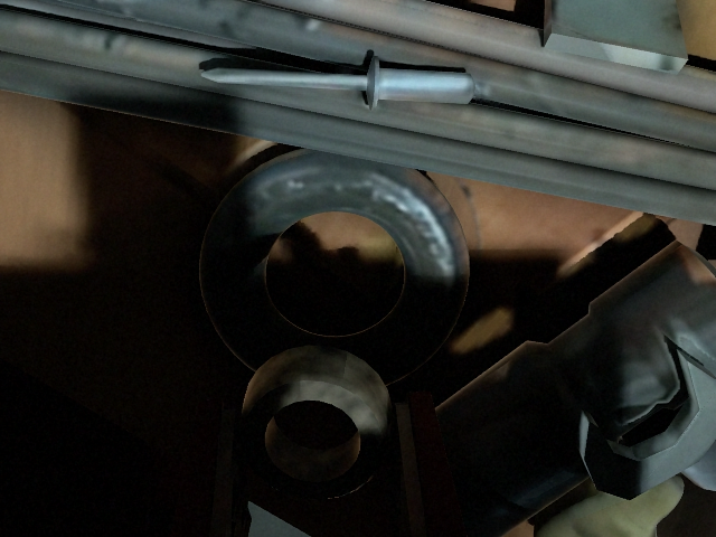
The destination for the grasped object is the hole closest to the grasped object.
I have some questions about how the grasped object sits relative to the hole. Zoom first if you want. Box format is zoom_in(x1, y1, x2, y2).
zoom_in(140, 130, 540, 530)
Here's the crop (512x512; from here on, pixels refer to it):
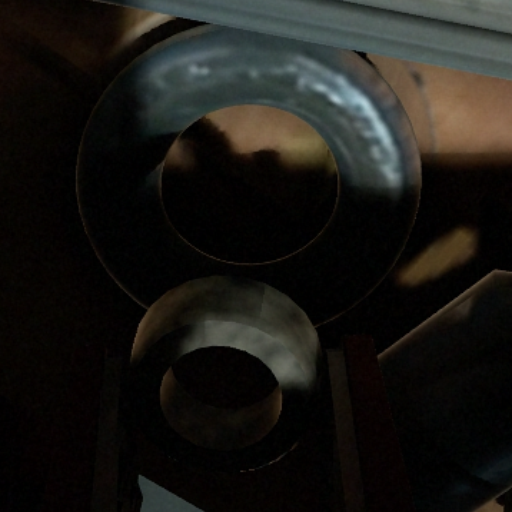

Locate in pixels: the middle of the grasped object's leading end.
(227, 360)

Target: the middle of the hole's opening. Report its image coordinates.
(250, 200)

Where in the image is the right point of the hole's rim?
(363, 199)

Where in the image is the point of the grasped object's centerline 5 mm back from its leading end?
(223, 383)

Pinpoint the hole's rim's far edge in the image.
(250, 300)

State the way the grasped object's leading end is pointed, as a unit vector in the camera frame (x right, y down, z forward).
[0.05, -0.37, 0.93]

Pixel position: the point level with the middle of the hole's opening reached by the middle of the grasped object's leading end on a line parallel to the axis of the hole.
(229, 239)

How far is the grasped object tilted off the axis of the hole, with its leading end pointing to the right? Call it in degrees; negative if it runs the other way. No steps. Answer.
4.8

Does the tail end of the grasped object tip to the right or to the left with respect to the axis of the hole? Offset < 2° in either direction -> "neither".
left

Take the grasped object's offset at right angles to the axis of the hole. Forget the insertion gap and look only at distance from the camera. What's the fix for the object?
Move it toward the camera.

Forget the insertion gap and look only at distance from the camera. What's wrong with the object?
Too far from the camera.

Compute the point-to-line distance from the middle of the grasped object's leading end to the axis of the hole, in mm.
7.1 mm
